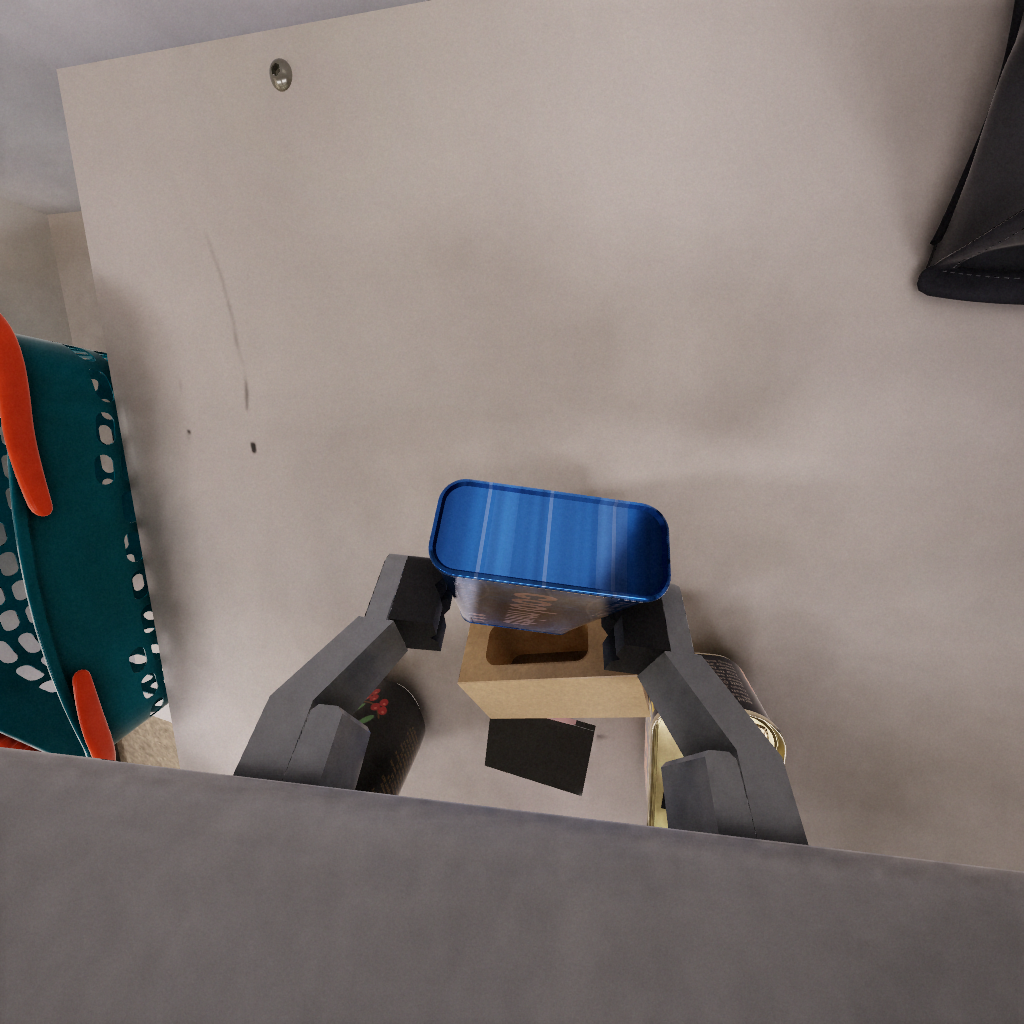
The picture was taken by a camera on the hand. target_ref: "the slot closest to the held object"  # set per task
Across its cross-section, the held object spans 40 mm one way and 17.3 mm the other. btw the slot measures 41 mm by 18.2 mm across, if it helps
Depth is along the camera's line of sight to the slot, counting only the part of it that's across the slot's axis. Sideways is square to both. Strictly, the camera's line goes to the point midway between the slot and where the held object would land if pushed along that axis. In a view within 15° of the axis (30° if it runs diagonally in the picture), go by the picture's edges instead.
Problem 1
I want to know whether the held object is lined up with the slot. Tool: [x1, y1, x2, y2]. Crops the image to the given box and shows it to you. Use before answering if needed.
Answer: [340, 350, 670, 680]
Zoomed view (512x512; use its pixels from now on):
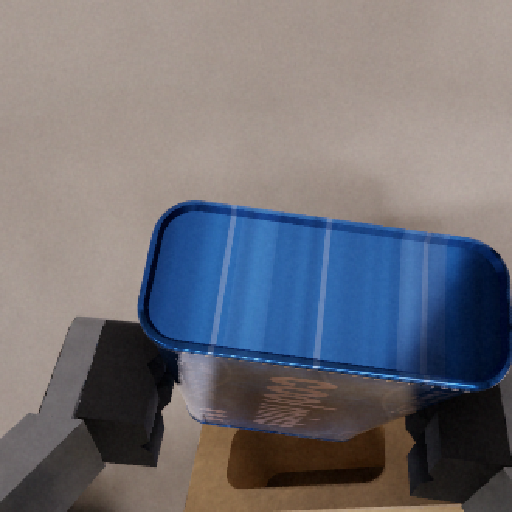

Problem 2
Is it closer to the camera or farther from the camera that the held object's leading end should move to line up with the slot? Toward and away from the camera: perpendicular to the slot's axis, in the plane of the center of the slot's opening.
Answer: closer

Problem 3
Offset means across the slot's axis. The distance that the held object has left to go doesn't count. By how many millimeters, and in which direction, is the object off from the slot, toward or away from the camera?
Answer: 1.8 mm away from the camera

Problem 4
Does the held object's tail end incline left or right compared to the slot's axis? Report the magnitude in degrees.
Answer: 8 degrees right

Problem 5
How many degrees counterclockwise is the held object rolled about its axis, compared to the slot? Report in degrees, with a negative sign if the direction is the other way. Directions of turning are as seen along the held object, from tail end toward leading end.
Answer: -4

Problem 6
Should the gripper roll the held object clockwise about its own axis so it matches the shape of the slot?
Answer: no

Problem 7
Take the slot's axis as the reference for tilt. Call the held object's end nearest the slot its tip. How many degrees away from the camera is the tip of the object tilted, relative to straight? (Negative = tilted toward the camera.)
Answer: 35°
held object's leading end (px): [275, 394]
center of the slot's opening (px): [303, 450]
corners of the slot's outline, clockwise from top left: [234, 425], [383, 411], [386, 481], [223, 490]
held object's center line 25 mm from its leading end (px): [285, 375]
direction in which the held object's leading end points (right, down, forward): [-0.06, 0.37, 0.93]
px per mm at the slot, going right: 4.0
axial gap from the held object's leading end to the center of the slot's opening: 22.1 mm
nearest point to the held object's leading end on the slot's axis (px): [275, 401]
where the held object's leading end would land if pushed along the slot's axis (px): [303, 444]
